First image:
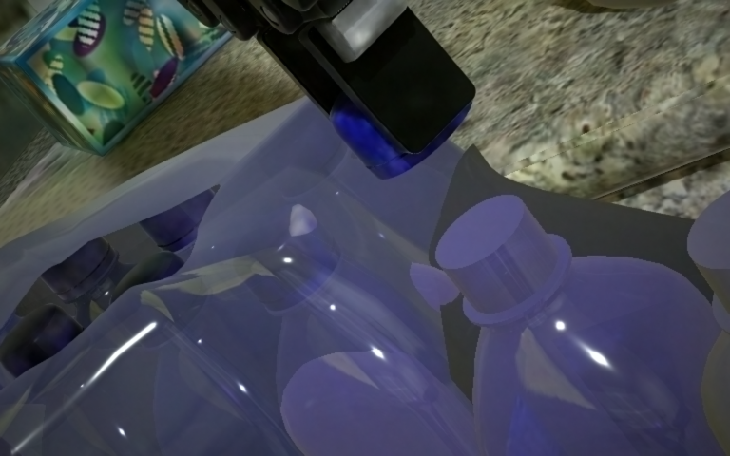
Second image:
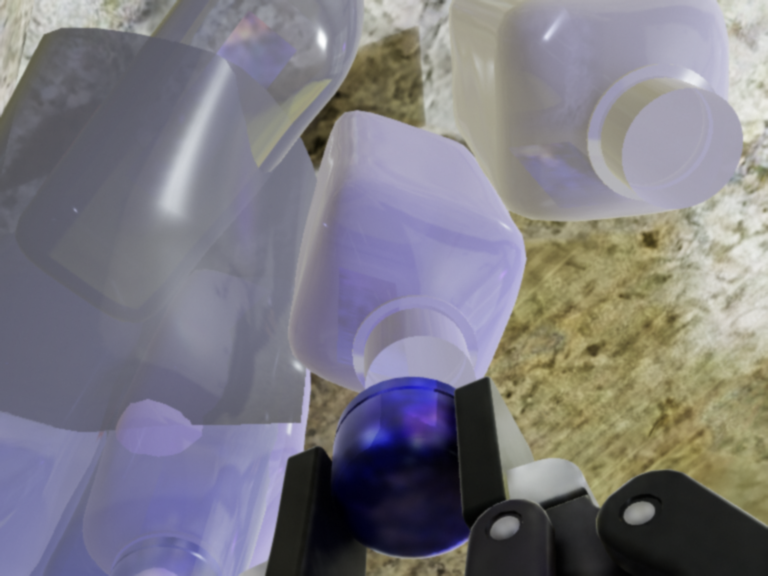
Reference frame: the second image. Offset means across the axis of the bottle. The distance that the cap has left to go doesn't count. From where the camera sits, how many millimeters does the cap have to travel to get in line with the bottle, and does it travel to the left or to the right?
3.6 mm, to the right
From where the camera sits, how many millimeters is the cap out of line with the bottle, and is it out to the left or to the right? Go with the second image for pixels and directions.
3.6 mm, to the left
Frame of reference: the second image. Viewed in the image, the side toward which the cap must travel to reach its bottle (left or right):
Right
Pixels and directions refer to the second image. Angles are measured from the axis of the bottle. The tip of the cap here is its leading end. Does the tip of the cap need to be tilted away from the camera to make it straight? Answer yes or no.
yes
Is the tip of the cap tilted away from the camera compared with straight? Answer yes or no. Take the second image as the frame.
no
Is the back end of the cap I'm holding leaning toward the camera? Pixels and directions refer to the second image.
No.
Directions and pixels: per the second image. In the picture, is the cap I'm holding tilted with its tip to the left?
No
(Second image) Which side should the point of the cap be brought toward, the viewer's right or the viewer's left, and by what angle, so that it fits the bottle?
The viewer's left, 4.0°
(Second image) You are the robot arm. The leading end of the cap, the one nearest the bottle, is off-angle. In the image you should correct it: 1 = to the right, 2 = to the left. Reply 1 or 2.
2
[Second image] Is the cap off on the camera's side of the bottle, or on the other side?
the camera's side
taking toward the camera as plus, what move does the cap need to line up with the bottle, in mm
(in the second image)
-3.3 mm
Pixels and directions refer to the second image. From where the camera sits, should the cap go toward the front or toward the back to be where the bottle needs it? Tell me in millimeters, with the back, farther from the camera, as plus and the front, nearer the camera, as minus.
+3.3 mm
